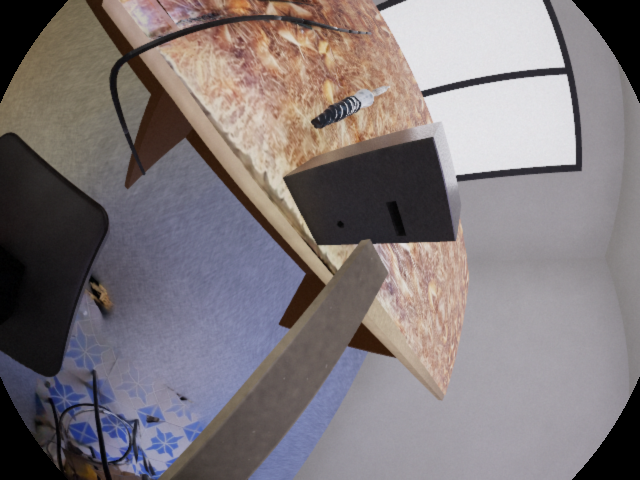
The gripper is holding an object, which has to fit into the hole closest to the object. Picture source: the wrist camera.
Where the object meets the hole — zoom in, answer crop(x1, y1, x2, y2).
crop(190, 110, 510, 430)
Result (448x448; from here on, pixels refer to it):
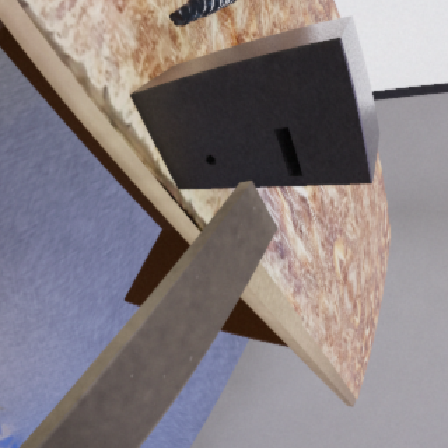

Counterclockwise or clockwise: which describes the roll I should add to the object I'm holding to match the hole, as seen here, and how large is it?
Clockwise, 8°.
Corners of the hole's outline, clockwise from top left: (274, 129), (288, 127), (302, 175), (289, 176)
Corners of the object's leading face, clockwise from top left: (239, 182), (251, 180), (277, 228), (265, 228)

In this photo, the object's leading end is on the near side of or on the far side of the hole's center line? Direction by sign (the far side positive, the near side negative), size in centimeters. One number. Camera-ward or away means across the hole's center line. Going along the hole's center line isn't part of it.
0.01

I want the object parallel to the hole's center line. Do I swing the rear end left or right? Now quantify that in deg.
Right, 1°

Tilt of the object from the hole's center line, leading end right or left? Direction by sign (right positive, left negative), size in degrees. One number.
1
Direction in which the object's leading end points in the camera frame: [0.54, -0.60, 0.58]
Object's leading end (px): (259, 205)
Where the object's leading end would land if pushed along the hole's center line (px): (288, 153)

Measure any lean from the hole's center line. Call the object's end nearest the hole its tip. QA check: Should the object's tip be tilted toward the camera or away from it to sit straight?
The tip should be tilted 2° away from the camera.
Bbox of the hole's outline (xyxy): [274, 127, 302, 176]
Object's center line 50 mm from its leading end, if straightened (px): (185, 325)
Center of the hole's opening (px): (289, 153)
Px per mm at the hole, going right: 2.4
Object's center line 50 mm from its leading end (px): (180, 324)
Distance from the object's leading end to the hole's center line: 0.01 cm
